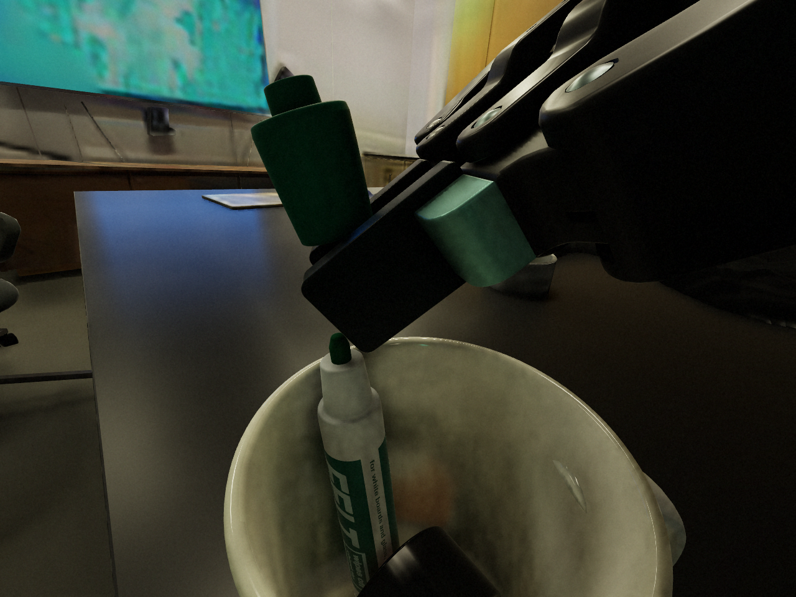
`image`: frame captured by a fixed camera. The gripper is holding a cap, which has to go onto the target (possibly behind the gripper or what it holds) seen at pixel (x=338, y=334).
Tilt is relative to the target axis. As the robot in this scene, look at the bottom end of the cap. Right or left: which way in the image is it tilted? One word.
right
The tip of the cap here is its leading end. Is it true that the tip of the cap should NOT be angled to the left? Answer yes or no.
no
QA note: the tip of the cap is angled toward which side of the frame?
Right
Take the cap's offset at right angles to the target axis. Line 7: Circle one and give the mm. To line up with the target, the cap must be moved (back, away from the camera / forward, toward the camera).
Forward, toward the camera, 2 mm
